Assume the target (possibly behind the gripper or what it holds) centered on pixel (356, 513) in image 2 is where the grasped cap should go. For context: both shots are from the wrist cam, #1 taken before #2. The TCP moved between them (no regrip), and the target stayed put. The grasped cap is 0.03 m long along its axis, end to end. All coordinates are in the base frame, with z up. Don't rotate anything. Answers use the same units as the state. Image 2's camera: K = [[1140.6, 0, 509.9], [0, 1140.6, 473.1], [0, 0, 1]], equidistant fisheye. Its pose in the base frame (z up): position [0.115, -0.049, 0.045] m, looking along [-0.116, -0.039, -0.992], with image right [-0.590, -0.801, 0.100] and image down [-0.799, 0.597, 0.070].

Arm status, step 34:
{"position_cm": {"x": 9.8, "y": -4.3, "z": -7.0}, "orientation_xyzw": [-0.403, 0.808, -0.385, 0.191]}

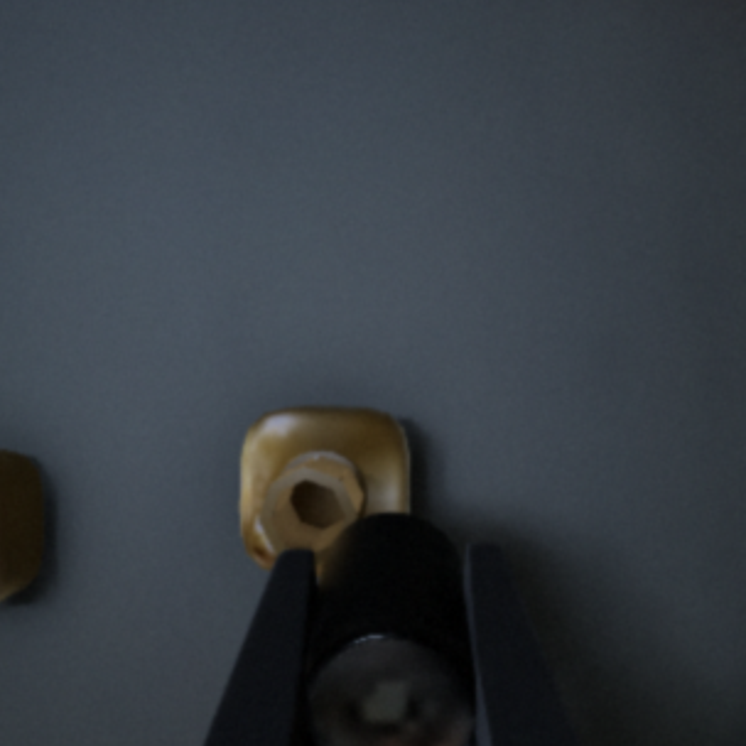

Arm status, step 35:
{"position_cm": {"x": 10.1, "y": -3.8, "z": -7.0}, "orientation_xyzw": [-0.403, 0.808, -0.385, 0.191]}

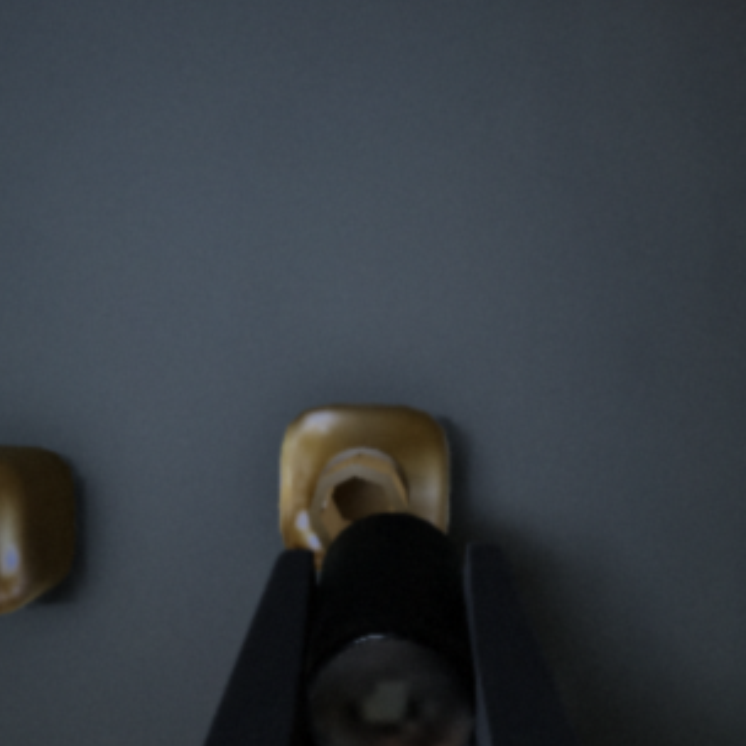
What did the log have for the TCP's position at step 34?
{"x": 9.8, "y": -4.3, "z": -7.0}
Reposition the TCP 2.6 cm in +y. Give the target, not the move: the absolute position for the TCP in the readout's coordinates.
{"x": 10.1, "y": -1.2, "z": -7.0}
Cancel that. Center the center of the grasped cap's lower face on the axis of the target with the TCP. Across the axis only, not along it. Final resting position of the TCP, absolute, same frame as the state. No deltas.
{"x": 10.8, "y": -3.8, "z": -7.0}
